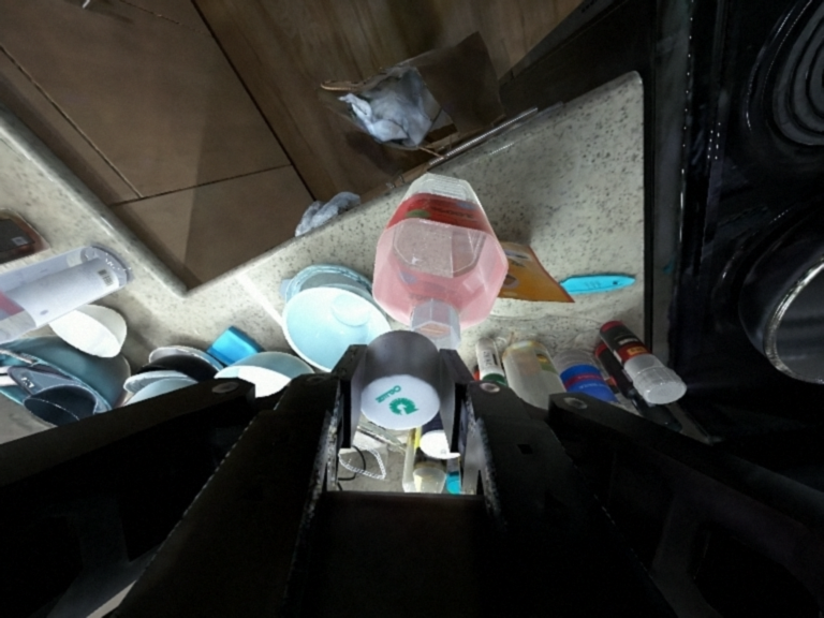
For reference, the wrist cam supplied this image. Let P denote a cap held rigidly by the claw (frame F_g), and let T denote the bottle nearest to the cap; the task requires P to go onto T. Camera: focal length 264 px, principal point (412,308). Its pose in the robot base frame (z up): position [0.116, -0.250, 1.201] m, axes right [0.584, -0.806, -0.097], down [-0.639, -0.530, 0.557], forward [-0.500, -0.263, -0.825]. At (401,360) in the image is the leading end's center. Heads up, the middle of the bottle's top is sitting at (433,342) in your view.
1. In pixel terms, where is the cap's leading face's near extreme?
(403,329)

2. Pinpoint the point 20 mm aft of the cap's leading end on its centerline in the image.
(400,397)

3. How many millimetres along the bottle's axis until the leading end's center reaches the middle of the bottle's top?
19.4 mm

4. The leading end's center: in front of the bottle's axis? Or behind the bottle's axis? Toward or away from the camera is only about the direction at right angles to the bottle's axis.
in front

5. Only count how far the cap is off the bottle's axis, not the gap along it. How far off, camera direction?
4.5 mm too close to the camera.

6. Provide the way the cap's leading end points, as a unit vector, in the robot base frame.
[-0.12, 0.04, -0.99]

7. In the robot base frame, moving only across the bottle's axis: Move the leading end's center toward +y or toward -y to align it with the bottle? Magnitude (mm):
-y, 13.8 mm

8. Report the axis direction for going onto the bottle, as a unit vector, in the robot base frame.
[0.00, 0.00, -1.00]

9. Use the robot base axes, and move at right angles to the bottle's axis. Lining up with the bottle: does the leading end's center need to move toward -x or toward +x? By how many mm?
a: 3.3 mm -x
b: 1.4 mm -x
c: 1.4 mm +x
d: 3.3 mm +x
d

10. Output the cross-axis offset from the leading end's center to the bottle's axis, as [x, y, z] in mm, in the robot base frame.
[3.3, -13.8, 0.0]

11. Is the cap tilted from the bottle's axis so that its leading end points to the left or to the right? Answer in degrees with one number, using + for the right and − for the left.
-6

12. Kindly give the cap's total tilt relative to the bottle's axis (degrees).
7°
